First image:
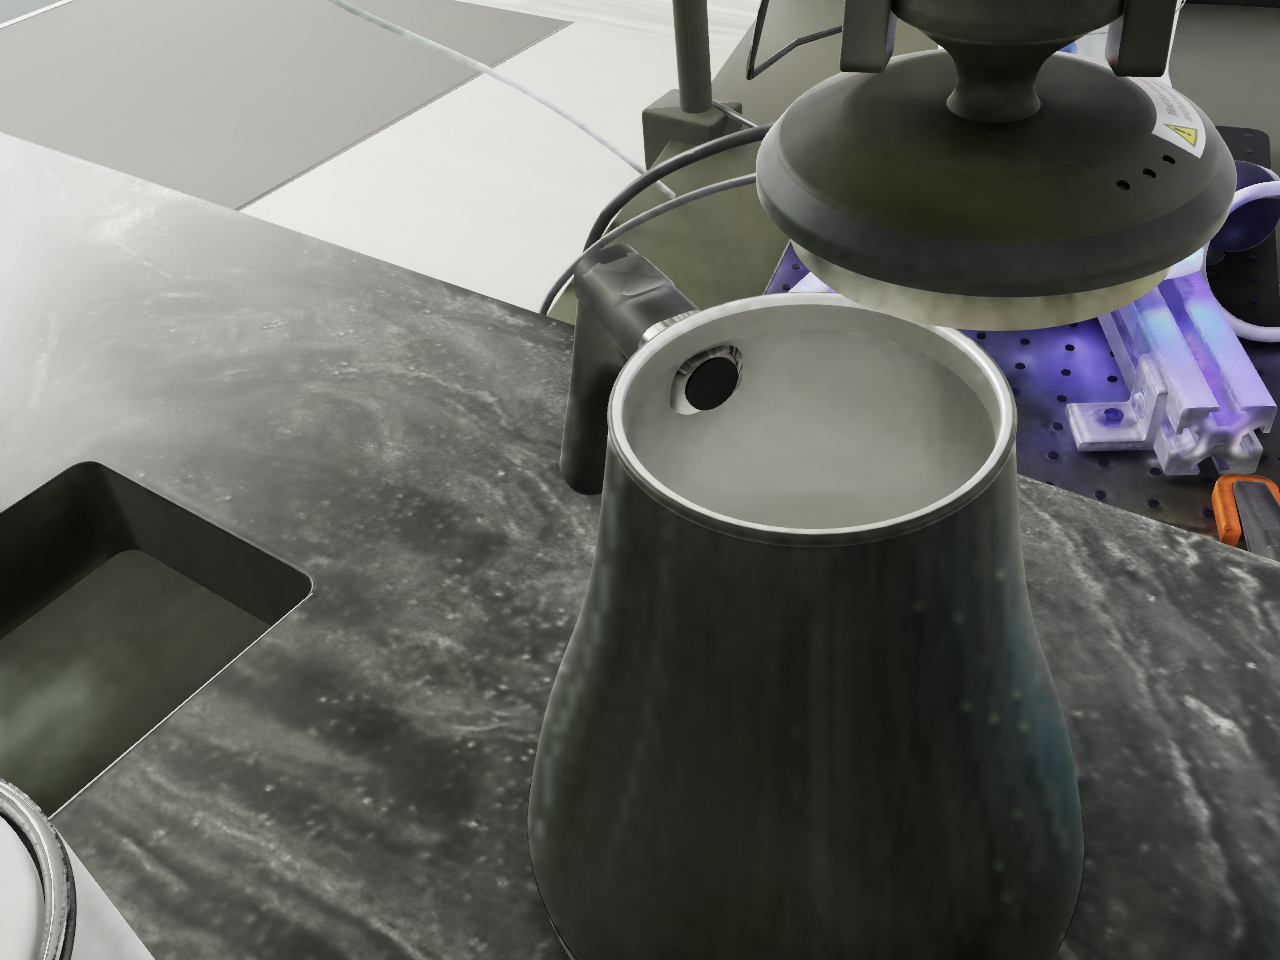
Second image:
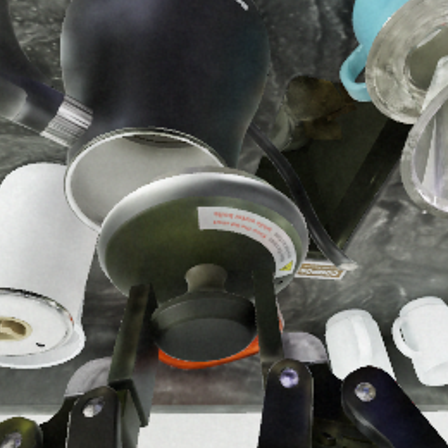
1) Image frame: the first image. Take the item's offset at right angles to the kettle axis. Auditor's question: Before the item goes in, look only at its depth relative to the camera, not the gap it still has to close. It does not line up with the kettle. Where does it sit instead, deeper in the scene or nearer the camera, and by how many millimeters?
Deeper in the scene, 10.3 mm

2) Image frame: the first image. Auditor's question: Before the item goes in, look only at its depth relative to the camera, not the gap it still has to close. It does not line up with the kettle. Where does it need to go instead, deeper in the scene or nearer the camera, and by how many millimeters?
Nearer the camera, 10.3 mm

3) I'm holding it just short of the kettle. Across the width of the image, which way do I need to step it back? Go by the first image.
To the left.
